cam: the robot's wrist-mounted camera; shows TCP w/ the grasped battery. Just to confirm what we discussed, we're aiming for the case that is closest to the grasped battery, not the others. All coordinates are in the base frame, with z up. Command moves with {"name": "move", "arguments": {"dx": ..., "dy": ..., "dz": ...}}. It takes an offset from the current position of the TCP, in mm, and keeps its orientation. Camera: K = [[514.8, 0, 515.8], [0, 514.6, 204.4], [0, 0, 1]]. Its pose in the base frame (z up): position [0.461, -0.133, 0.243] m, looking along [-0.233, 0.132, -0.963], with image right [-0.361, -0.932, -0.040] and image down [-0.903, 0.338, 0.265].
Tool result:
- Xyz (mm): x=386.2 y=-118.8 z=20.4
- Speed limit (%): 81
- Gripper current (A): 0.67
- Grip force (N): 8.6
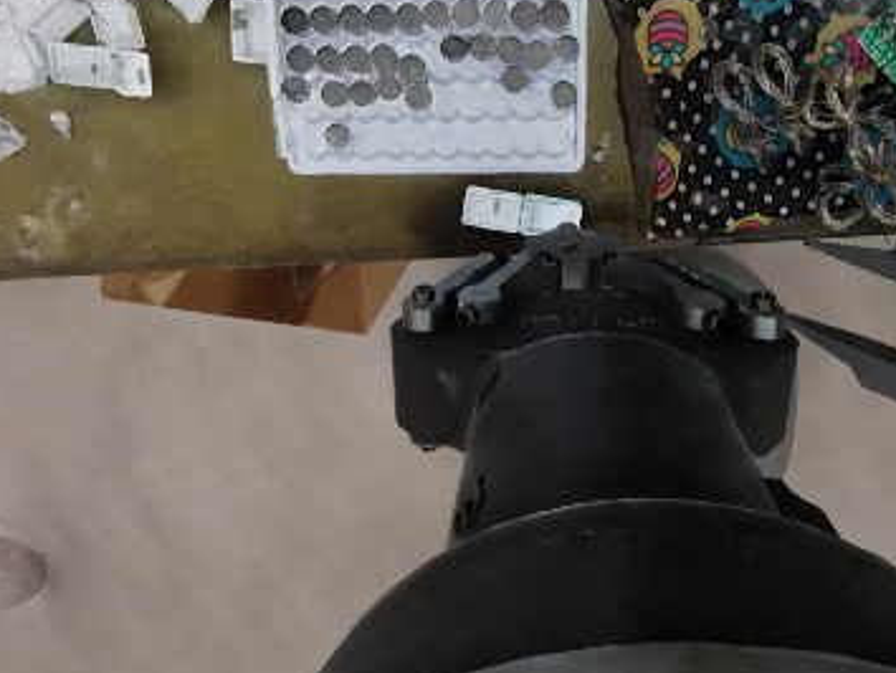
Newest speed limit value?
81%
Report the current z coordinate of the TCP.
20.4
